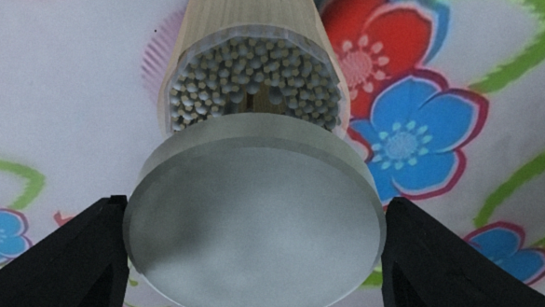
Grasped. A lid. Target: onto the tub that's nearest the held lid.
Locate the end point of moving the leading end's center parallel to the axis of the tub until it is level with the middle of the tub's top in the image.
(254, 139)
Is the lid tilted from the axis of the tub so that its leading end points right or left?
right
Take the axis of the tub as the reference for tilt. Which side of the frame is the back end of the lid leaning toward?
Left
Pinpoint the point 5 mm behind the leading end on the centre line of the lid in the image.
(256, 232)
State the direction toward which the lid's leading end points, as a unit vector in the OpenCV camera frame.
[-0.02, -0.55, 0.84]
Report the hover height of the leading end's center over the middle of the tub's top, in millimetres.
31 mm
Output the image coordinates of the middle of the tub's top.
(255, 117)
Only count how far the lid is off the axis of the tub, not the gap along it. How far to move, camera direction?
7 mm toward the camera.
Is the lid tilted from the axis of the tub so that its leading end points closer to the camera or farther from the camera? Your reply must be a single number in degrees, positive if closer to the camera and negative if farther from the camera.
+1
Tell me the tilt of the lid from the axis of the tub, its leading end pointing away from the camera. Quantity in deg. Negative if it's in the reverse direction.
-1
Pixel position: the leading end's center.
(256, 215)
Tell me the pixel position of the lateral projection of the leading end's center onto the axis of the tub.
(258, 191)
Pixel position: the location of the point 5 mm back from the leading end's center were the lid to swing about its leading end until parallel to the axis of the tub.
(257, 232)
